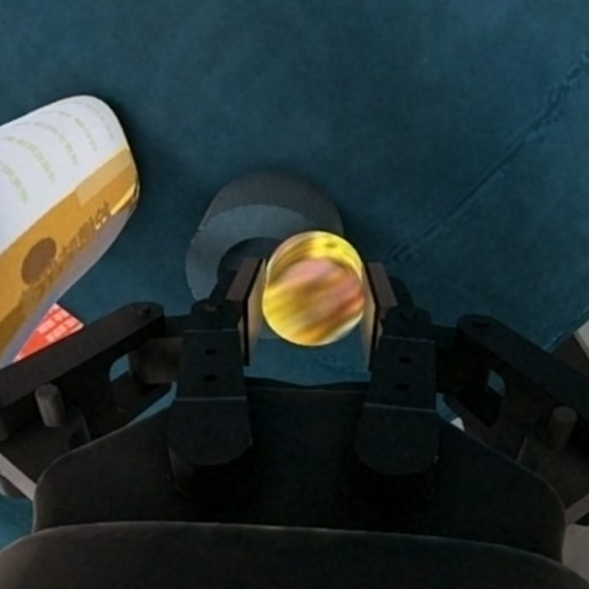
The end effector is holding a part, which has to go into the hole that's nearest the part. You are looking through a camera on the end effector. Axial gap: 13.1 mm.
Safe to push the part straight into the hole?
Not yet. Swing the part's back end 5° away from the camera, pivoting on its leading end. Shift the part 18.8 mm left and 14.2 mm away from the camera. Then slide it straight in.
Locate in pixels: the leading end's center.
[314, 274]
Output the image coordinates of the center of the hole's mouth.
[264, 279]
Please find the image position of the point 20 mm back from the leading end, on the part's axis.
[312, 303]
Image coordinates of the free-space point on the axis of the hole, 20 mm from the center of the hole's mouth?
[257, 309]
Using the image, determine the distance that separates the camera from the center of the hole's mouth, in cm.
18.3 cm
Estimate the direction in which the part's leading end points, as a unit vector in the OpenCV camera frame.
[0.07, -0.29, 0.96]
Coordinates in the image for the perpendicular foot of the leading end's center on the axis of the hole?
[260, 298]
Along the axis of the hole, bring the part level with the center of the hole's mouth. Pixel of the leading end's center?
[315, 255]
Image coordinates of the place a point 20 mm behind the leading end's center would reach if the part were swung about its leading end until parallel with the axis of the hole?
[312, 308]
